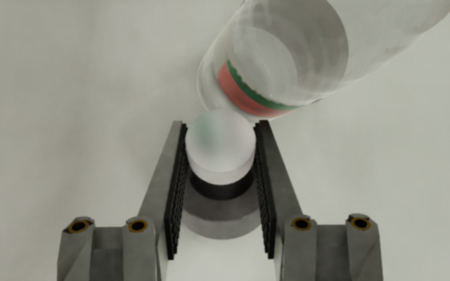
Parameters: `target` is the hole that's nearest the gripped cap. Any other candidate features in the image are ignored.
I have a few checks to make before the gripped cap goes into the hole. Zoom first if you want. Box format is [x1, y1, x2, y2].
[140, 90, 290, 240]
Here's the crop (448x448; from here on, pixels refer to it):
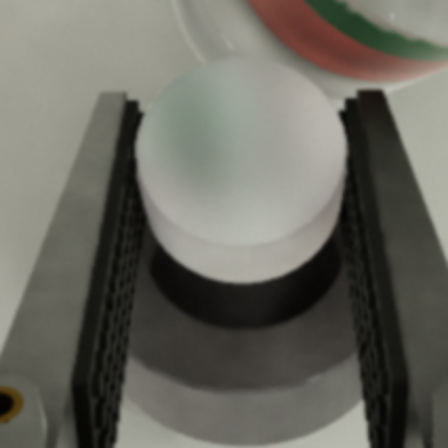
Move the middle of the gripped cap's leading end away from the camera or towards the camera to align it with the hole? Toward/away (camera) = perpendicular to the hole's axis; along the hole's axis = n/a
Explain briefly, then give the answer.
Leading end at (242,193), hole at (244,239)
Gap along the axis ≈ 17.9 mm
Pushed straight in, it lands at (245,248)
Its miss has a component of 9.0 px towards the camera
Scale that way ≈ 4.68 px/mm
Offset = 9.0 / 4.68 = 1.9 mm
Final answer: Away
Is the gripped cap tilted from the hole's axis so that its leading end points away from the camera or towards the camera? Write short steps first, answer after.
If it were straight, the gripped cap would be seen about 34° from end-on
It's seen about 23° from end-on
Its rear end leans 34 - 23 = 11° towards the camera, so its leading end points away from the camera
Final answer: Away
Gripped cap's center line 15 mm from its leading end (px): (241,156)
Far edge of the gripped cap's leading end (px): (239,107)
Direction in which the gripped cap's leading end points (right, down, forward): [0.00, 0.42, 0.91]
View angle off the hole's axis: 32 degrees
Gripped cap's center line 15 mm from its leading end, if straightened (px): (240,140)
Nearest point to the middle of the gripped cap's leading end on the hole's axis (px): (242,184)
